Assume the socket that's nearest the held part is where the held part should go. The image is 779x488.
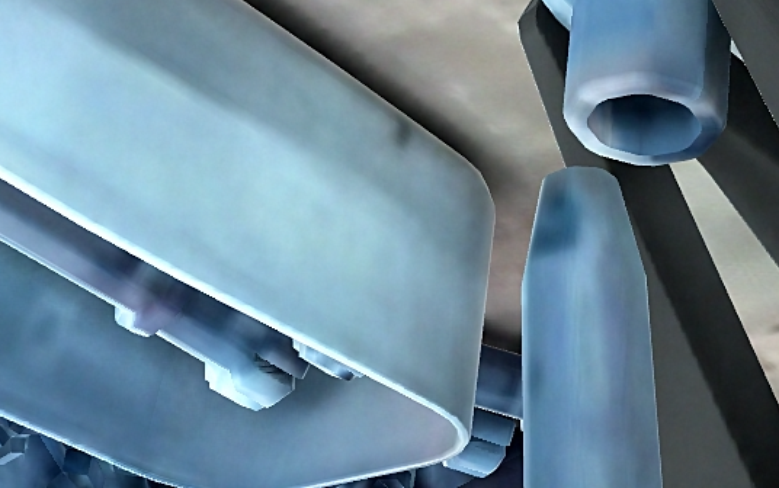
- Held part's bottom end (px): [579, 185]
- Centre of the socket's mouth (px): [644, 125]
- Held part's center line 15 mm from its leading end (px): [586, 350]
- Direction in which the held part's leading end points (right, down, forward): [-0.04, -0.77, 0.64]
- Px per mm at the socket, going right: 10.8
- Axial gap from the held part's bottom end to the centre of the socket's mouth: 9 mm
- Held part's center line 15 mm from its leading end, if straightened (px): [564, 349]
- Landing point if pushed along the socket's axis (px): [587, 94]
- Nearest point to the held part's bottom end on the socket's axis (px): [638, 216]

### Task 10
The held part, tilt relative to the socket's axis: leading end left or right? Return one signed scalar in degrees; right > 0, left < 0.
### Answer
-7.0

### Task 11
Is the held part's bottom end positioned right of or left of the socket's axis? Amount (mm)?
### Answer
5 mm left

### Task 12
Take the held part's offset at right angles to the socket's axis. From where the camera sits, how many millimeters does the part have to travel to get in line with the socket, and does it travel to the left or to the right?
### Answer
5 mm, to the right

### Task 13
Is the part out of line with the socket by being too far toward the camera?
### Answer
Yes

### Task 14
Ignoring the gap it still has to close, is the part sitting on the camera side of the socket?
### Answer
Yes
